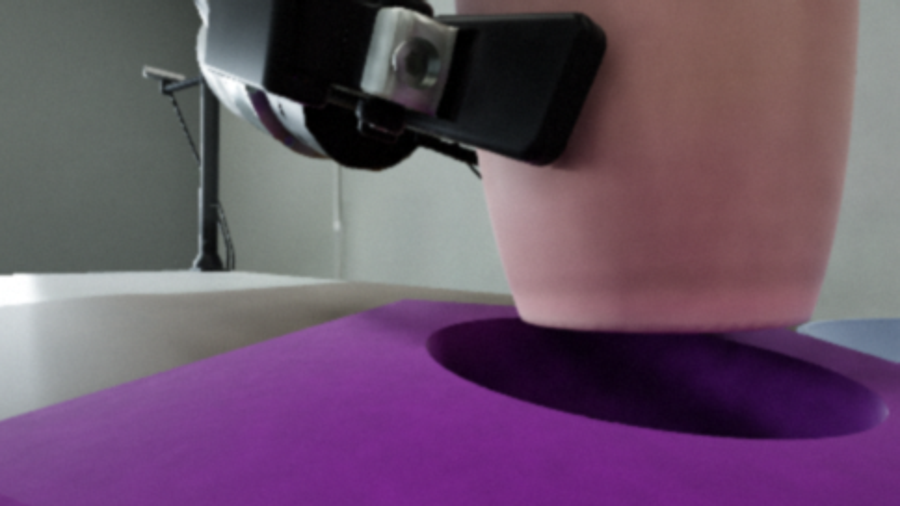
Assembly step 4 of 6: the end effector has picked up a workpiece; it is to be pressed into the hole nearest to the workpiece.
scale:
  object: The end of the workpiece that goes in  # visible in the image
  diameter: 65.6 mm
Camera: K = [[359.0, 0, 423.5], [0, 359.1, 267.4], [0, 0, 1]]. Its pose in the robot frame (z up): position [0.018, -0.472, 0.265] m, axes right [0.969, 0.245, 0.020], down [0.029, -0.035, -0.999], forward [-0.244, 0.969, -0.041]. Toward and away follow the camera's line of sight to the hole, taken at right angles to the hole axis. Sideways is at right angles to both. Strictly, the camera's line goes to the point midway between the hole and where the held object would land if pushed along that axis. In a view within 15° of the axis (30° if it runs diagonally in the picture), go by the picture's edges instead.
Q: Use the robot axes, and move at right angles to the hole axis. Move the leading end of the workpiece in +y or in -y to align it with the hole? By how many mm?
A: 14.2 mm -y

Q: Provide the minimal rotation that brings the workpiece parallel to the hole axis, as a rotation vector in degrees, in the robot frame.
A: [4, 5, 0]

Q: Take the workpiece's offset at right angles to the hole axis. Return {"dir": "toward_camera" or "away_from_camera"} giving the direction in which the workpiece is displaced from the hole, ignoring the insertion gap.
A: {"dir": "away_from_camera"}

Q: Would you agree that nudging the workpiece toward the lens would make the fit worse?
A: No

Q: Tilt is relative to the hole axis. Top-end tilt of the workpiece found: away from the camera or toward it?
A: The top end is tilted 3° away from the camera.

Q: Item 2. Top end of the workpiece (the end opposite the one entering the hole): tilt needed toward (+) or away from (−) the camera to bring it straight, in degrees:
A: 3°

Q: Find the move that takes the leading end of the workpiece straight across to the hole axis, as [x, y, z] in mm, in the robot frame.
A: [-11.3, -14.2, 0.0]

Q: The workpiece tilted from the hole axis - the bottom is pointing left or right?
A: right

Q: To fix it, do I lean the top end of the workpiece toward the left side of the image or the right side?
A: Right side

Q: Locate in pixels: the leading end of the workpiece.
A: [641, 318]

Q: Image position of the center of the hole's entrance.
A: [601, 348]

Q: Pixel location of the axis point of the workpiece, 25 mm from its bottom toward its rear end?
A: [632, 210]

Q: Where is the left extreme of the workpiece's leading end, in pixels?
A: [523, 318]

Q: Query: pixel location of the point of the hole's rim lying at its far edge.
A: [608, 321]

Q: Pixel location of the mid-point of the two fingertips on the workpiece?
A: [688, 157]

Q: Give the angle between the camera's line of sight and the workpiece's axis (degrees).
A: 84

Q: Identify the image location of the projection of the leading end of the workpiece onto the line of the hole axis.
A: [602, 327]

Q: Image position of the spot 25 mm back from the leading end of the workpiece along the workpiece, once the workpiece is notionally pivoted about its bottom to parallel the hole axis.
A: [646, 208]

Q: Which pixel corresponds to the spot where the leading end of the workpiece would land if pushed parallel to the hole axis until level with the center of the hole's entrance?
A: [640, 337]

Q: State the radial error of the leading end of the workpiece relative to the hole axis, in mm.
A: 18.1
